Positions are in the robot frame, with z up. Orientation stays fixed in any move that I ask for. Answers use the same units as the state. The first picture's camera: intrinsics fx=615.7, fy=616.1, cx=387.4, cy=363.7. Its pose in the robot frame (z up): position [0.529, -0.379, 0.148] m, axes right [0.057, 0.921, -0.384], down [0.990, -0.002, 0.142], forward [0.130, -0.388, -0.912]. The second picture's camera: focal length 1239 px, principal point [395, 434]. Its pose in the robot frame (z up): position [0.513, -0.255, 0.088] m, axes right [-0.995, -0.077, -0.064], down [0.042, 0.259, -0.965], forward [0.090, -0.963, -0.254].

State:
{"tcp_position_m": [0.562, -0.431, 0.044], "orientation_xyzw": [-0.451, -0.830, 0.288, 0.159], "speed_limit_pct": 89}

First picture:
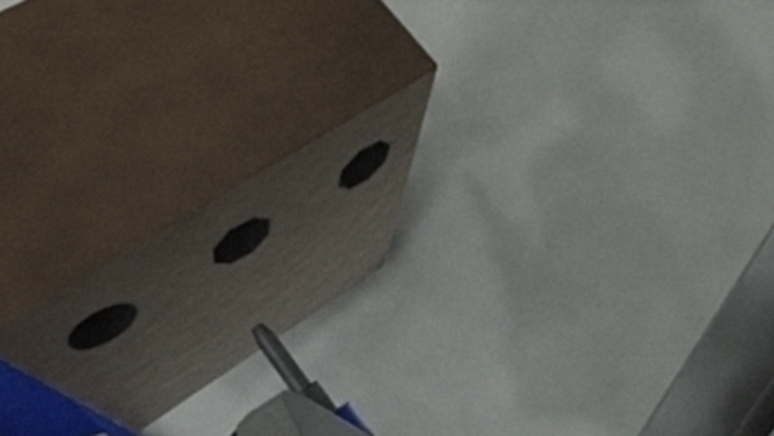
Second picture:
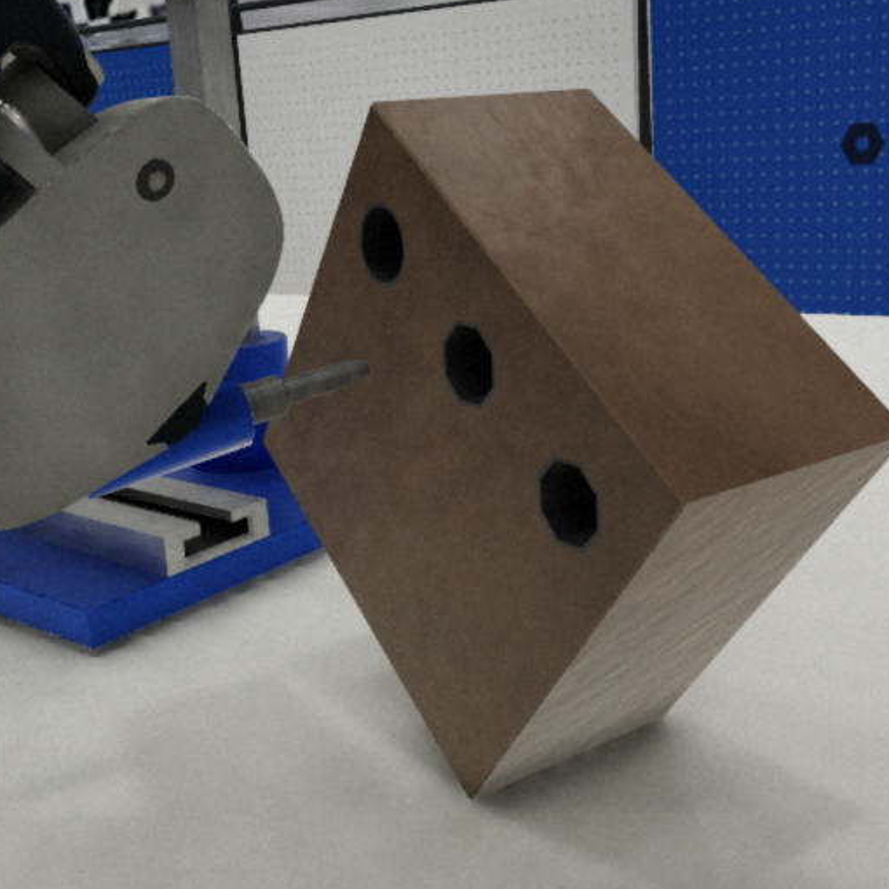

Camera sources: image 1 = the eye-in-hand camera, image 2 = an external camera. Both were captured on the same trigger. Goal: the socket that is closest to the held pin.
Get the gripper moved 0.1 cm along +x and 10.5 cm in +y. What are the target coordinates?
[0.563, -0.326, 0.044]
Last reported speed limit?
89%
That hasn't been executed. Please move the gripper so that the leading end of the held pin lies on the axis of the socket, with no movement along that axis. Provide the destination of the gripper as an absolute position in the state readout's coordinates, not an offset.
[0.557, -0.425, 0.043]
